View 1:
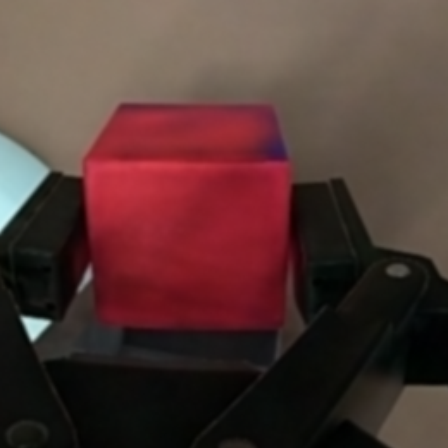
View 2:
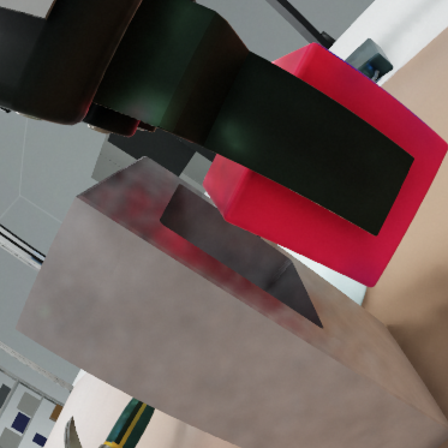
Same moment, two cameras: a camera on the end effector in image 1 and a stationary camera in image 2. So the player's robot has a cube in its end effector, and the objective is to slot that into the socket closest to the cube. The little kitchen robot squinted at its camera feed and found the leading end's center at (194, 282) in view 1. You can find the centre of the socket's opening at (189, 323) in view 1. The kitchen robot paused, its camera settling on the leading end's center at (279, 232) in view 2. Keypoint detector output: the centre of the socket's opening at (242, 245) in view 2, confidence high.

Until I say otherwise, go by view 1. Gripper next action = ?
Tilt the cube's rear end 6° right and 9° farther from the camera, pivoting on its leading end. Twist it 7° clockwise, as seen from its rear end. Shift the cube 7.2 mm closer to the camera. Then push it straight in.
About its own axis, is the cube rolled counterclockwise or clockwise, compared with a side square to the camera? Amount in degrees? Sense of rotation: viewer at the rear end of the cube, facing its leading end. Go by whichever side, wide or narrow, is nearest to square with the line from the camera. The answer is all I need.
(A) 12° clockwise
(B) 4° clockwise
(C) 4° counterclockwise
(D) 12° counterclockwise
B
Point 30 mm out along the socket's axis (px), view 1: (197, 230)
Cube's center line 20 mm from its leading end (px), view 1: (193, 224)
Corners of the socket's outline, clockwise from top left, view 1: (126, 275), (283, 297), (277, 382), (69, 347)
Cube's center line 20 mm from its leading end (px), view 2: (308, 176)
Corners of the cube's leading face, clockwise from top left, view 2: (200, 186), (312, 239), (374, 291), (222, 221)
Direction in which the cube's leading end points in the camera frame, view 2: [-0.43, 0.85, 0.31]
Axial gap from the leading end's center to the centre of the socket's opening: 10.5 mm
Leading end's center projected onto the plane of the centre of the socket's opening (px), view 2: (260, 257)
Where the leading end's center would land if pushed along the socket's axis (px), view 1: (191, 312)
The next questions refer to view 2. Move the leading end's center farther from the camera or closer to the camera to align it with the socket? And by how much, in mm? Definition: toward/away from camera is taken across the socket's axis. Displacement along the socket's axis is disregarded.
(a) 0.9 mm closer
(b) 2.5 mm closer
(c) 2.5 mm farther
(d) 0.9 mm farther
b
